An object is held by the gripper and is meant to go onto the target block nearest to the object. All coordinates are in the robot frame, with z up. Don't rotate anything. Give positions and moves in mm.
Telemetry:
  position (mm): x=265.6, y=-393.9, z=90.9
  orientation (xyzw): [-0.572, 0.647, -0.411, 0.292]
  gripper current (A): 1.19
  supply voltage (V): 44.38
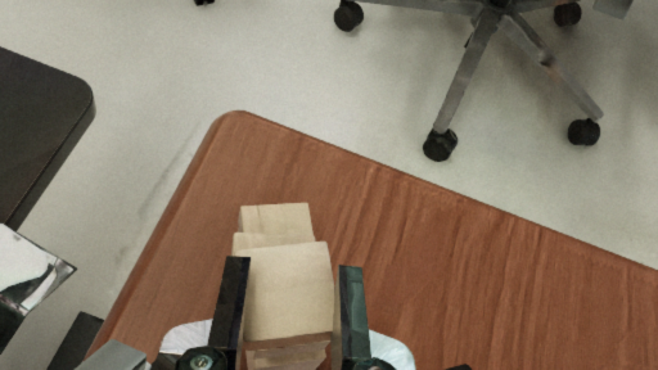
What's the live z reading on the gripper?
90.9 mm

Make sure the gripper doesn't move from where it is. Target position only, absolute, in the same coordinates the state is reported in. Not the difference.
x=265.6, y=-393.9, z=90.9

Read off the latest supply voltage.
44.38 V
